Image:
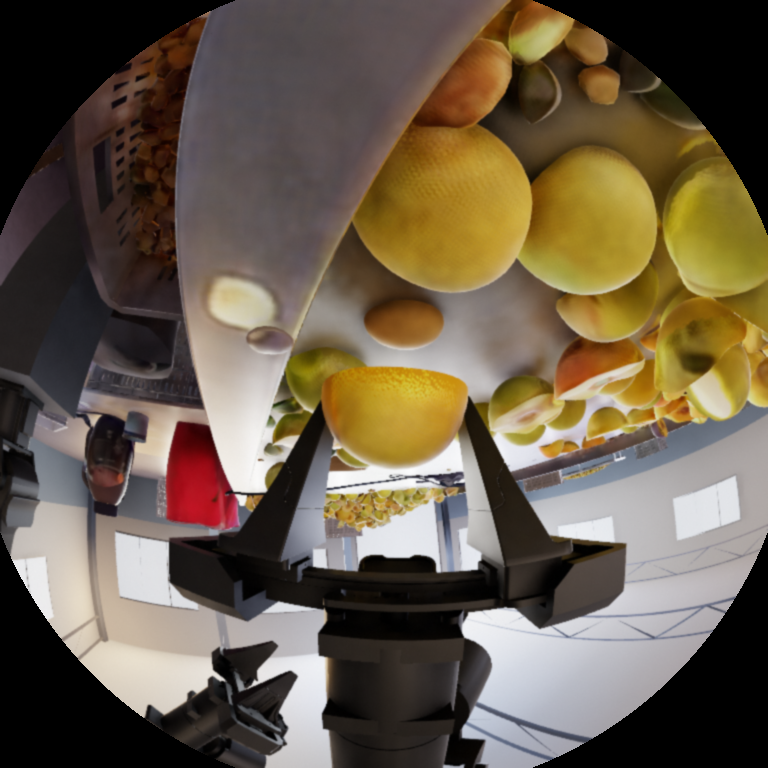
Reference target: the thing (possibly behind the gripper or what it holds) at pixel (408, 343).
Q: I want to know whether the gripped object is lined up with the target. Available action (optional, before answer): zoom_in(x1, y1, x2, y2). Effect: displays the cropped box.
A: zoom_in(250, 280, 460, 490)
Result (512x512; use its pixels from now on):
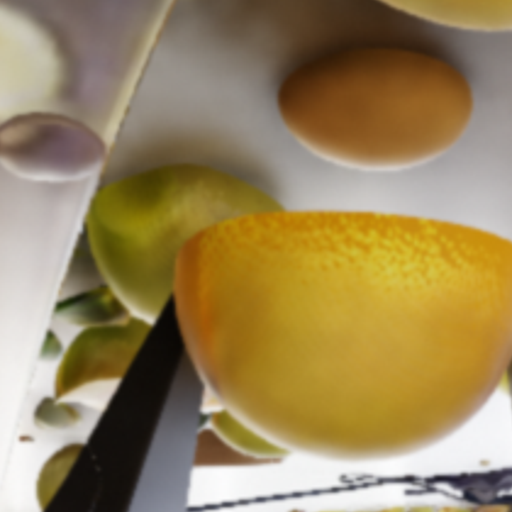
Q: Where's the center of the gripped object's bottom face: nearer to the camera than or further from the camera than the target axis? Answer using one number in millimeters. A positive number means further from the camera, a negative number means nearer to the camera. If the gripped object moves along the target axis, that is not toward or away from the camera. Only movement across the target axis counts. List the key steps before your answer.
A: Leading end at (355, 280), target at (385, 154)
Gap along the axis ≈ 20.5 mm
Pushed straight on, it lands at (345, 184)
Its miss has a component of 24.9 px further from the camera
Scale that way ≈ 2.77 px/mm
Offset = 24.9 / 2.77 = 9.0 mm
Answer: 9.0
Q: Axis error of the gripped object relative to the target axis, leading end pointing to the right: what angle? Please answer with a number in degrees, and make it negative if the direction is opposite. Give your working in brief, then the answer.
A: Leading end at (355, 280)
30 mm back along its center line: (350, 443)
If it were straight, that would be at (372, 442)
The difference has a component of 21.7 px to the left
At about 5.89 px/mm, that's 21.7 / 5.89 = 3.7 mm
Its rear end leans asin(3.7 / 30) = 7° that way, so its leading end points to the right
Answer: 7
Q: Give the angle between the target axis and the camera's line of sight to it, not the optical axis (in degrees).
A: 57°
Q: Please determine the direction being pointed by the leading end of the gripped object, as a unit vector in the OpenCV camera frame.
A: [0.04, -0.91, 0.41]
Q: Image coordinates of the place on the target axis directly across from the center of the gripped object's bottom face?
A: (399, 254)
